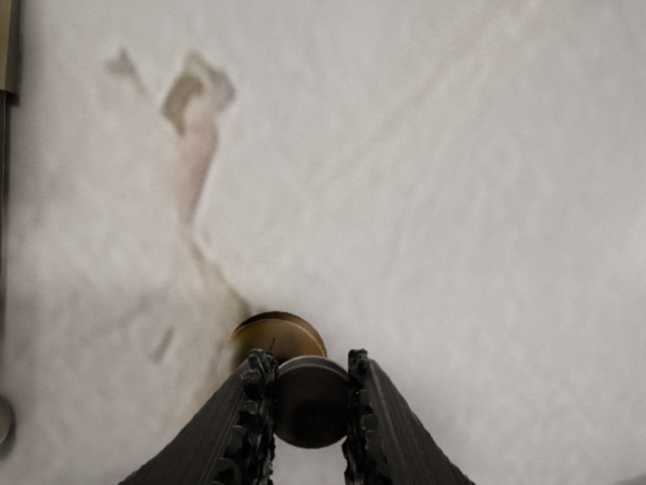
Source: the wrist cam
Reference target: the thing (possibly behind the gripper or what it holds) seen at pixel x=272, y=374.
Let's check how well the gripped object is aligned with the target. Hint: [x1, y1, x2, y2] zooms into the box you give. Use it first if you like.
[140, 200, 420, 480]
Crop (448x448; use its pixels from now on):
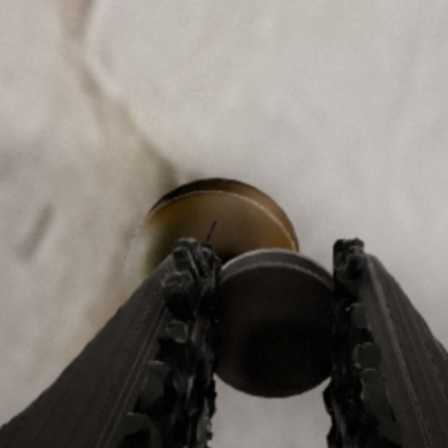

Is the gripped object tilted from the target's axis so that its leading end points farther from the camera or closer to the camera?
Closer

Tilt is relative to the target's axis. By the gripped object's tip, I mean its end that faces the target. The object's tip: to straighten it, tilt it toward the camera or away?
Away, by 10°.

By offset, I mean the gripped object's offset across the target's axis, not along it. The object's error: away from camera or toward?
Toward the camera.

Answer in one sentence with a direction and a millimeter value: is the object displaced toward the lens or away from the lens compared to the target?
It is displaced 2.8 mm toward the lens.

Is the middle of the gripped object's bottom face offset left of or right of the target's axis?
Right

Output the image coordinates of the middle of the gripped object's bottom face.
(273, 313)

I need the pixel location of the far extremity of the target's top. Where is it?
(198, 364)

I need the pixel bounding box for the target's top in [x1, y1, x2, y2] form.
[123, 192, 300, 364]

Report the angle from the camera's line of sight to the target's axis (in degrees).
20

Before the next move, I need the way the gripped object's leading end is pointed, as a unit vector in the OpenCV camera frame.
[0.01, -0.28, 0.96]

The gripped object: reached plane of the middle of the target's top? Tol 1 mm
No

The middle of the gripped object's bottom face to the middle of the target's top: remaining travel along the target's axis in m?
0.0155 m

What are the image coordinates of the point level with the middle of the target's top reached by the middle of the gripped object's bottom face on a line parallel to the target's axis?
(276, 268)
